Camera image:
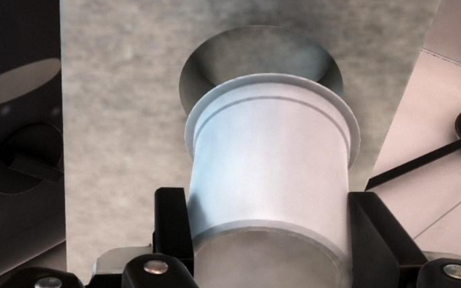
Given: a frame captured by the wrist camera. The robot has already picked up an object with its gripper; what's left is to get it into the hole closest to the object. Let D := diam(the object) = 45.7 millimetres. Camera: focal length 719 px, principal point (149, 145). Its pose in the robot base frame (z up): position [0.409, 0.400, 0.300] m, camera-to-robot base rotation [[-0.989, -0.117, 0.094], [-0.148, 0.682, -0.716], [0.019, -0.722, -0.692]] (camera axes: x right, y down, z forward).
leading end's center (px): (270, 138)
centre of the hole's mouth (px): (259, 93)
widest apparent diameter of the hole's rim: 164 px
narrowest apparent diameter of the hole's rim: 126 px
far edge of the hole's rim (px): (256, 152)
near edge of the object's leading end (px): (274, 70)
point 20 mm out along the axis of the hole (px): (256, 140)
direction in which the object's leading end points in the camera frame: [0.15, -0.68, 0.71]
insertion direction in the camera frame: [0.15, -0.68, 0.72]
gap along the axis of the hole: 19 mm
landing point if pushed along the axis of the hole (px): (272, 92)
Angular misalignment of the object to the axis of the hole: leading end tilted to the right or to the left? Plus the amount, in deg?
0 degrees
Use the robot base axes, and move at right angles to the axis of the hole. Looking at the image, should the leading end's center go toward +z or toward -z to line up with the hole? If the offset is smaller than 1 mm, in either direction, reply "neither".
neither
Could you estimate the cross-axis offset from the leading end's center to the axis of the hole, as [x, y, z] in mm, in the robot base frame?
[3.6, 0.0, -0.7]
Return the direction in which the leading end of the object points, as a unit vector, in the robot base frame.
[-0.01, -1.00, 0.00]
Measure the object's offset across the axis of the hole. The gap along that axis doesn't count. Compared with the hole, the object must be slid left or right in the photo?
Left
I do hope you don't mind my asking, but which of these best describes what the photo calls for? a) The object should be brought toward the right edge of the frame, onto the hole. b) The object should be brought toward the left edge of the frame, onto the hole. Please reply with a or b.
b
